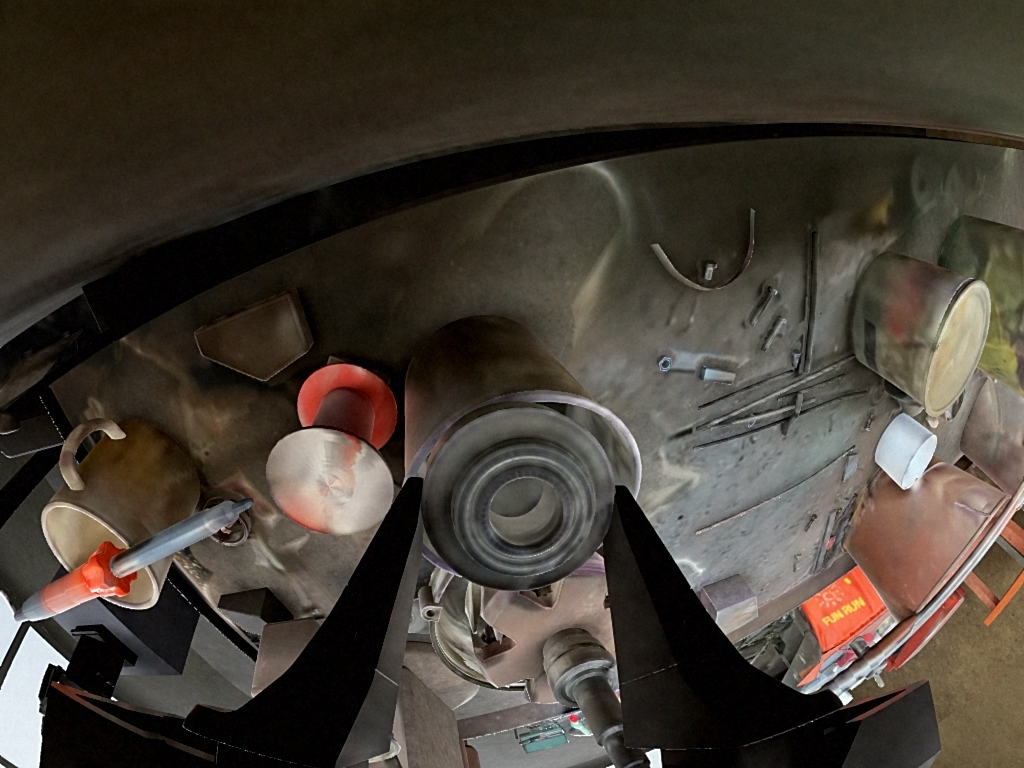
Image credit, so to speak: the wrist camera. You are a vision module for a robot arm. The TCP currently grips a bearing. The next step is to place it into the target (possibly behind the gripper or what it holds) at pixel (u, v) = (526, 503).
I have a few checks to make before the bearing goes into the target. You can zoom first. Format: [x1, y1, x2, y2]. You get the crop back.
[170, 160, 680, 670]
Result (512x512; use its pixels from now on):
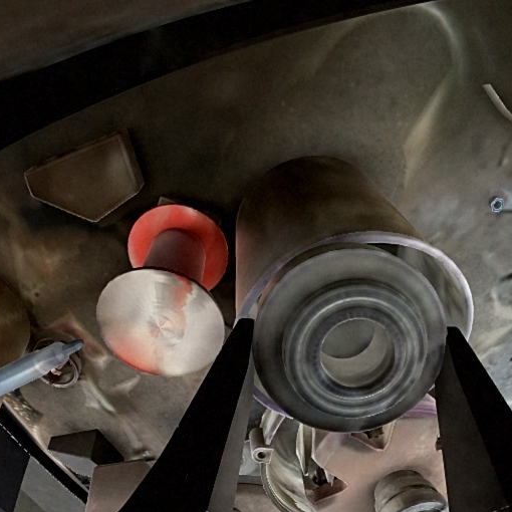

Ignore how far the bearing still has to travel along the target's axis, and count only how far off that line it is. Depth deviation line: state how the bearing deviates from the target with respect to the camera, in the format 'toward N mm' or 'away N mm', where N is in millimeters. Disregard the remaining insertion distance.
toward 25.9 mm

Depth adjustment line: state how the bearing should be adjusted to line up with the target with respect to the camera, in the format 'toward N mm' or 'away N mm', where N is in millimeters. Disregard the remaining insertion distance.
away 25.9 mm

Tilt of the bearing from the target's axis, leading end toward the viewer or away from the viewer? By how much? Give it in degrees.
22.0 deg away

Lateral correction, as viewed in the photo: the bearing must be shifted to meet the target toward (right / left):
Right

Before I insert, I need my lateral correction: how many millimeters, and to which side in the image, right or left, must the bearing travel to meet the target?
2.4 mm, right

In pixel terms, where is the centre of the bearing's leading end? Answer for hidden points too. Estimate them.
(343, 329)

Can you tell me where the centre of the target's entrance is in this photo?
(357, 345)

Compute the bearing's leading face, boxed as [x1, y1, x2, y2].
[254, 242, 428, 408]

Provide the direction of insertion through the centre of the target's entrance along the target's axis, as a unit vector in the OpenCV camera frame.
[-0.20, -0.42, 0.89]

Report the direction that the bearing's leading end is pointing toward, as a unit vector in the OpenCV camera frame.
[-0.14, -0.05, 0.99]

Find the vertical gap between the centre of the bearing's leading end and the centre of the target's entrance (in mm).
20.0

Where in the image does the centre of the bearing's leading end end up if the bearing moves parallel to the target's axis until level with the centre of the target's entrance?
(330, 290)

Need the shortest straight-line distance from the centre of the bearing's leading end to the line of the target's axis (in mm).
26.0
